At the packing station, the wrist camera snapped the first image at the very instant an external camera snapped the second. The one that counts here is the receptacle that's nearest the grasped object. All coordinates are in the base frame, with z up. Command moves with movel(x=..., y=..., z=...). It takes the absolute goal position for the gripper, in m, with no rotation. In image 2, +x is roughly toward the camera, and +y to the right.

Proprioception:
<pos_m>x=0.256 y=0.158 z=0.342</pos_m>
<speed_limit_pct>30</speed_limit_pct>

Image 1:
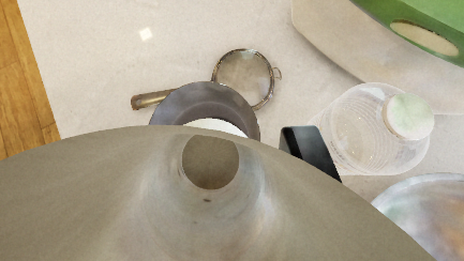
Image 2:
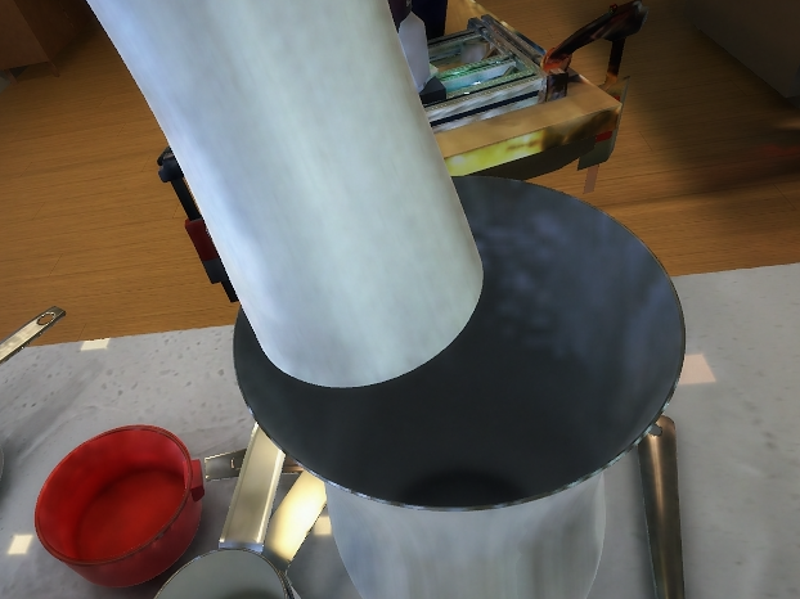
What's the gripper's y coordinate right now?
0.158 m
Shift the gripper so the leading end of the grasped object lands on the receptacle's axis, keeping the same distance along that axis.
movel(x=0.256, y=0.171, z=0.342)
